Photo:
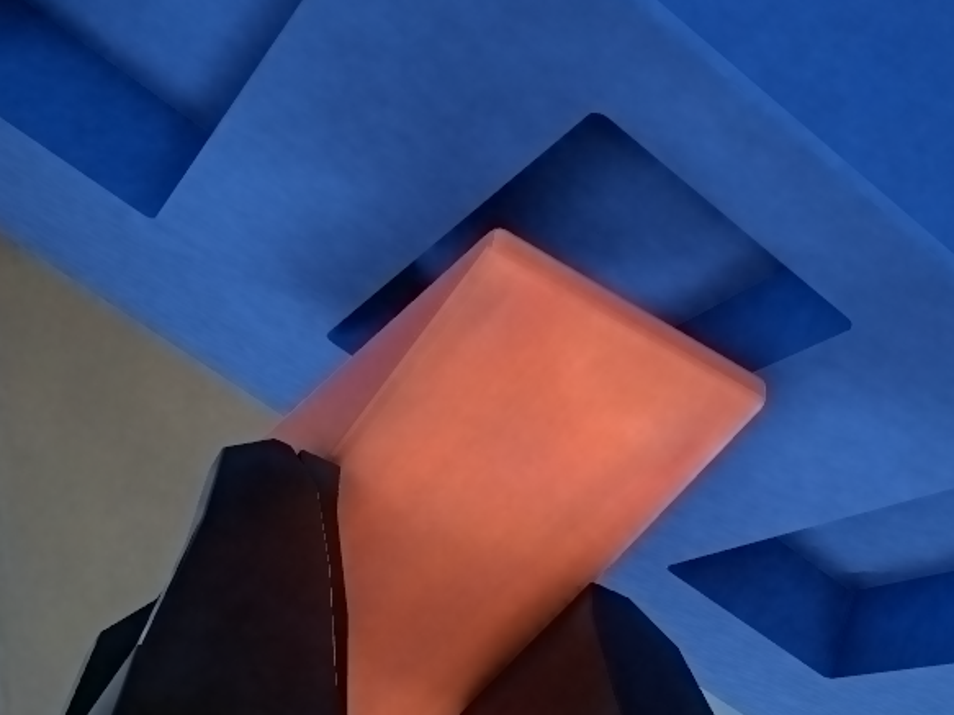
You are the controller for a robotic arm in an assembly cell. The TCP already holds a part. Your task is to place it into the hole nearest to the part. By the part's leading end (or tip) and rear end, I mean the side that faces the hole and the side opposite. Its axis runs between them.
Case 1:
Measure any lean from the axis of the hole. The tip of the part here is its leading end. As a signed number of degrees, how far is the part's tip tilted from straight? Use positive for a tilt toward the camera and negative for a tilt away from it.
-5°
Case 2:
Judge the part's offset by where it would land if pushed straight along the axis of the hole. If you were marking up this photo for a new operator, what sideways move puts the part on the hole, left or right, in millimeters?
Right, 3.9 mm
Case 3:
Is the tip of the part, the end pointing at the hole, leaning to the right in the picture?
No
